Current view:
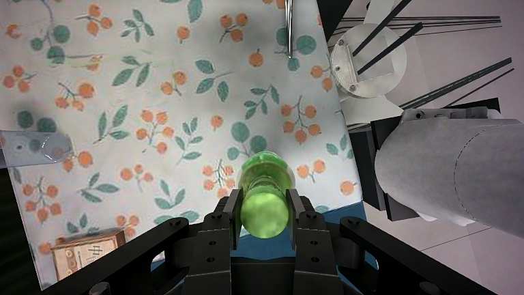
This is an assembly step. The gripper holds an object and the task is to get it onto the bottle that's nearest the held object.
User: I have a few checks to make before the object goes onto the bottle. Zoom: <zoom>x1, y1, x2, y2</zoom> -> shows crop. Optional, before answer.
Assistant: <zoom>230, 150, 330, 250</zoom>
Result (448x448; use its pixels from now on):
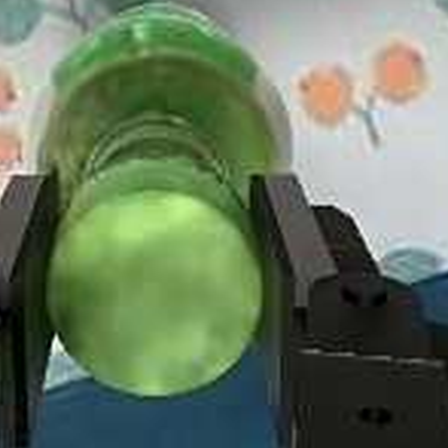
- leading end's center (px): (155, 247)
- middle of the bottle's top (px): (156, 209)
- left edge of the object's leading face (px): (55, 247)
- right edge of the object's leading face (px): (255, 248)
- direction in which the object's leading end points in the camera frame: [0.02, -0.13, 0.99]
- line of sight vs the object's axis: 22 degrees
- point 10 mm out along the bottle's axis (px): (155, 224)
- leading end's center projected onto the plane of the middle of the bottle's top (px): (156, 210)
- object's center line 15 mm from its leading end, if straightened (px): (154, 278)

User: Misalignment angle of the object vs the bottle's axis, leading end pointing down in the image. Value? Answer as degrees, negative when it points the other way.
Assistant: -7

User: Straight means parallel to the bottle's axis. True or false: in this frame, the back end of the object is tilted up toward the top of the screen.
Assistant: False
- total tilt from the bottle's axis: 7 degrees
